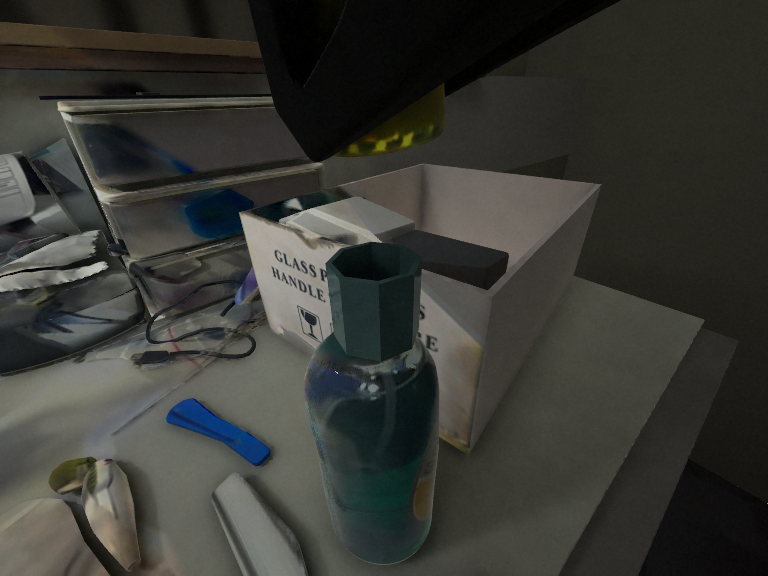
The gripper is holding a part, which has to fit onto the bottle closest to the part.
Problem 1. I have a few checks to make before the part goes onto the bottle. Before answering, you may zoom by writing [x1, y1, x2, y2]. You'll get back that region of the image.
[220, 40, 510, 330]
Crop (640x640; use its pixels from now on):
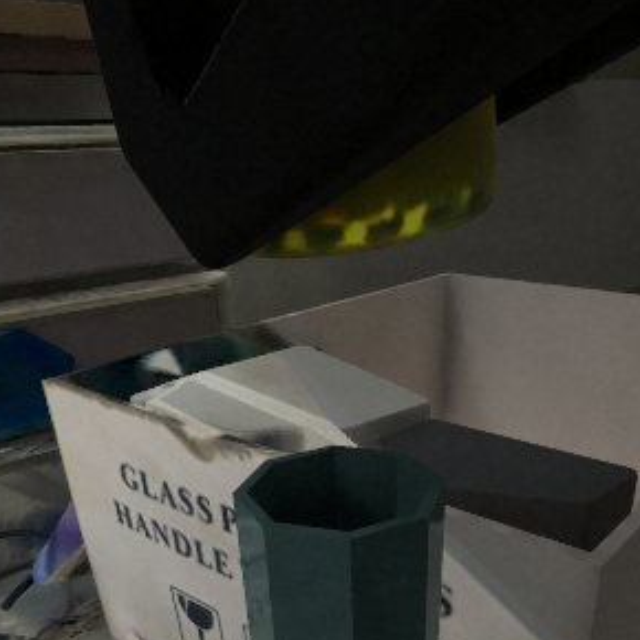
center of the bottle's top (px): (341, 486)
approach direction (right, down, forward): [0.02, 0.86, 0.51]
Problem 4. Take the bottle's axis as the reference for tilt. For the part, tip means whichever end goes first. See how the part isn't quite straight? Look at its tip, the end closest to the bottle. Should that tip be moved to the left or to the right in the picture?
Left
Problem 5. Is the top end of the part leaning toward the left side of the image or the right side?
Left side
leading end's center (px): (352, 220)
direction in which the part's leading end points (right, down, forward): [0.13, 0.81, 0.58]
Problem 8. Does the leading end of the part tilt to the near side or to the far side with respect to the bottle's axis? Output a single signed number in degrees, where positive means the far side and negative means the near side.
+5
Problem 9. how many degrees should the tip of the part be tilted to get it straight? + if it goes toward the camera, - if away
+5°
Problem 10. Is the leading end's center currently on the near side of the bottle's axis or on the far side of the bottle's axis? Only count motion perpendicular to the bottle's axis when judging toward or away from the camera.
far side
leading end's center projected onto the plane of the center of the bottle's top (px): (357, 460)
